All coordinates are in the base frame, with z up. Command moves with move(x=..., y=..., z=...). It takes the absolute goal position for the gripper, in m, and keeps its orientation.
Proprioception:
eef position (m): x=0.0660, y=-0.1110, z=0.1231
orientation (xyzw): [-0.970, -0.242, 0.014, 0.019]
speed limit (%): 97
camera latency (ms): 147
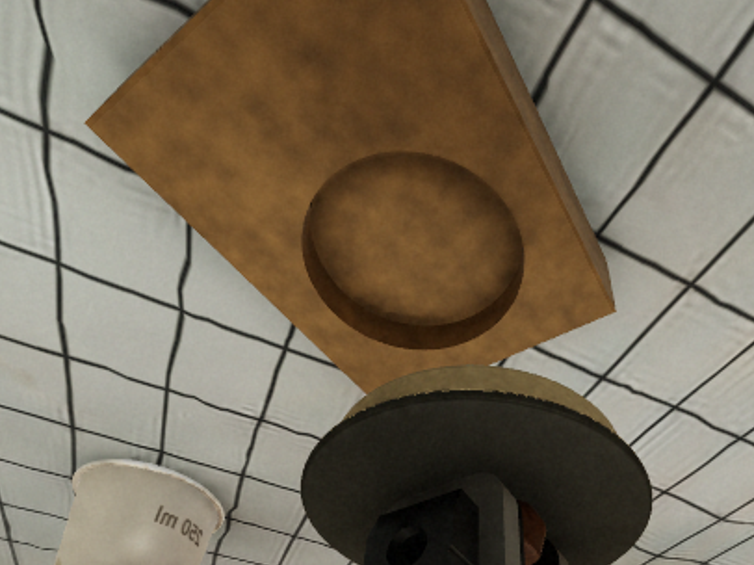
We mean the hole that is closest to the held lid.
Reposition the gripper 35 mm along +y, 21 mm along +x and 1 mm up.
move(x=0.0870, y=-0.0760, z=0.1241)
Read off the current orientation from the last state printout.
[-0.970, -0.242, 0.014, 0.019]
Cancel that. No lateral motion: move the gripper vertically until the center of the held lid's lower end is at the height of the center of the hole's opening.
move(x=0.0660, y=-0.1110, z=0.0458)
